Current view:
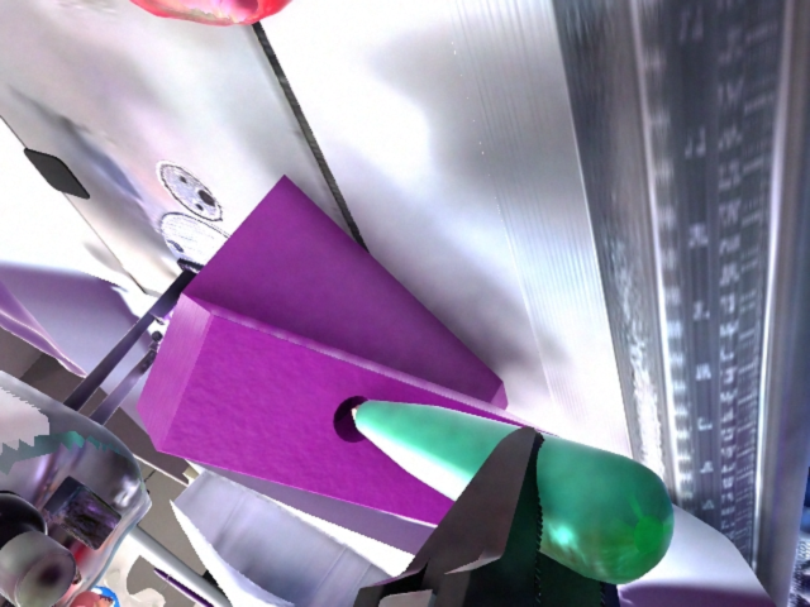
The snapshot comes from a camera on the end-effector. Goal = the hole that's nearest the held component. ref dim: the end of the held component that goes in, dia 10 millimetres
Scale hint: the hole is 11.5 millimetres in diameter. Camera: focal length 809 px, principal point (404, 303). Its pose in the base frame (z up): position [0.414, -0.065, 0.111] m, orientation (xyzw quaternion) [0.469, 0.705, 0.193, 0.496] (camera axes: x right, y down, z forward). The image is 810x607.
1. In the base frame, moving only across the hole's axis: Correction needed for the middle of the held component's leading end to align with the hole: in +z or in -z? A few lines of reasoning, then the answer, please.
Move right ≈ 1.4 mm, along [0.27, 0.67, -0.69]
Move down in the image ≈ 3.0 mm, along [0.59, 0.45, 0.67]
z: 1.4 × -0.69 + 3.0 × 0.67 = 1.0 mm
=> +z

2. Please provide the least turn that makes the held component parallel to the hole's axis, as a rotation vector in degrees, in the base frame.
[3, 4, 0]

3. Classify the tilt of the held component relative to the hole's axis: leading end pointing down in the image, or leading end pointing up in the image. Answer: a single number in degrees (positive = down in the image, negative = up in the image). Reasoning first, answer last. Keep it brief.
Leading end at (353, 410)
50 mm back along its center line: (466, 457)
If it were straight, that would be at (451, 478)
The difference has a component of 18.1 px up in the image
At about 5.25 px/mm, that's 18.1 / 5.25 = 3.4 mm
Its rear end leans asin(3.4 / 50) = 4° that way, so its leading end points down in the image
=> 4

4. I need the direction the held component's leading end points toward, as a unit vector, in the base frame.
[0.78, -0.60, -0.18]

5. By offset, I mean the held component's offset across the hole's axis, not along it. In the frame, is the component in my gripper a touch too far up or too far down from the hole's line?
up

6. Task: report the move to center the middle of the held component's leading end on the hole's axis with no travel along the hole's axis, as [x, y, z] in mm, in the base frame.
[2.1, 2.3, 1.0]

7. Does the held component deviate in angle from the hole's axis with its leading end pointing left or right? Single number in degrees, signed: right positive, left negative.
-4
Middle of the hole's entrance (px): (355, 419)
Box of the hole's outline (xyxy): [333, 395, 378, 442]
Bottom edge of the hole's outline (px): (356, 442)
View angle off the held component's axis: 27 deg
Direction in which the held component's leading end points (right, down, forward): [-0.47, -0.06, 0.88]
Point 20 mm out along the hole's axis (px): (388, 442)
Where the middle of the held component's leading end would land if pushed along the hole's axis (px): (350, 408)
